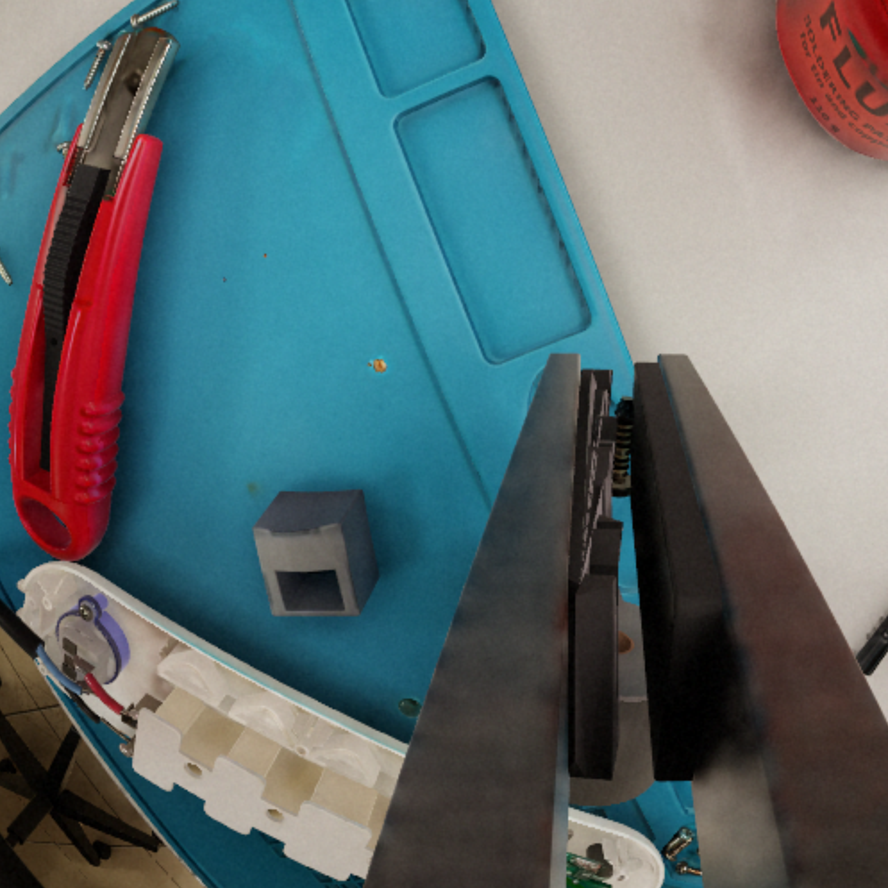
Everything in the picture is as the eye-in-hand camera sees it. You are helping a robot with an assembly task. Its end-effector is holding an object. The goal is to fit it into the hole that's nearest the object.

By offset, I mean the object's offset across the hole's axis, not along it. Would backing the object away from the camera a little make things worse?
Yes

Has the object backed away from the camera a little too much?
Yes

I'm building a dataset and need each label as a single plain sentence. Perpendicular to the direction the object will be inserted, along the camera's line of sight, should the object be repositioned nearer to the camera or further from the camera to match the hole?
It should be repositioned nearer to the camera.

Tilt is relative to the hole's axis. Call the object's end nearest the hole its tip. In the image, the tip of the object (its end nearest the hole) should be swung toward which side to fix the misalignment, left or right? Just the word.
left

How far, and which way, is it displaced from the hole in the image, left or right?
4.0 mm left

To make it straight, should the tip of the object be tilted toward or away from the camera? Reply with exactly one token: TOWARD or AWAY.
TOWARD
